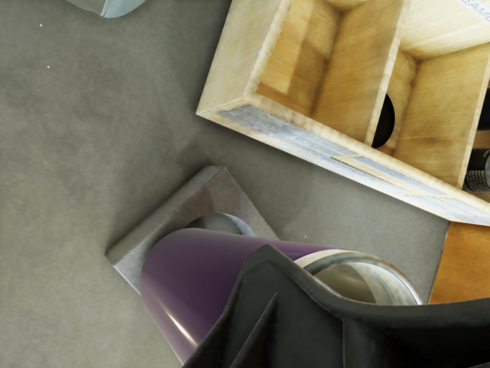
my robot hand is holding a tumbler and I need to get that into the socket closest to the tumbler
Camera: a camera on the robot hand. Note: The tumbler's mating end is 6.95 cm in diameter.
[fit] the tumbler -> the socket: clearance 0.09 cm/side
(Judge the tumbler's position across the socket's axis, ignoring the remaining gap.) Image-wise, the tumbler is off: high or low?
Low
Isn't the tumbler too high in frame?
No
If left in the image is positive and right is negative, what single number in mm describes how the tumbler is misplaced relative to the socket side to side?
+22 mm
